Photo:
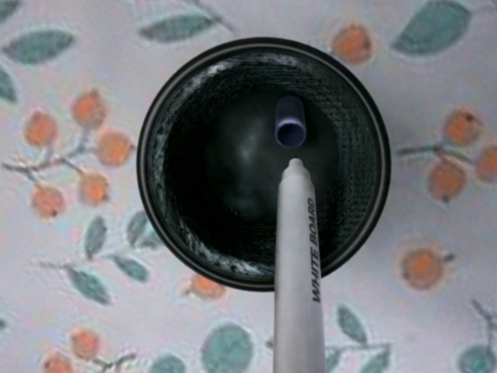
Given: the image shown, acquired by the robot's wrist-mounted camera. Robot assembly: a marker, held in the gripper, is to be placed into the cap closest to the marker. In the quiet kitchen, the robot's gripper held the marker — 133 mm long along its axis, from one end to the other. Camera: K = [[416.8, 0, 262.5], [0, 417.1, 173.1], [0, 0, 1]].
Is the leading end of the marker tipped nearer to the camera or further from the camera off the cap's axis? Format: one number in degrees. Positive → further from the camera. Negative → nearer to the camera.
2.7
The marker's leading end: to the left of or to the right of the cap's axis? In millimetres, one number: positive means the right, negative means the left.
2.0
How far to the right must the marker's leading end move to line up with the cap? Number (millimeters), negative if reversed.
-2.0
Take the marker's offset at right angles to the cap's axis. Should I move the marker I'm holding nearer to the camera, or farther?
I should move it nearer.
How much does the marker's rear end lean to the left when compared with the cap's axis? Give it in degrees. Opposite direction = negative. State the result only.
0.8
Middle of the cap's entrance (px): (290, 135)
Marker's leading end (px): (295, 157)
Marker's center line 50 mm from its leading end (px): (296, 227)
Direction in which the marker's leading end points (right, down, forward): [0.05, -0.56, 0.82]
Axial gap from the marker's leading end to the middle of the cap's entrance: 16.9 mm
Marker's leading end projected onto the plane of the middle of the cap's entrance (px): (294, 138)
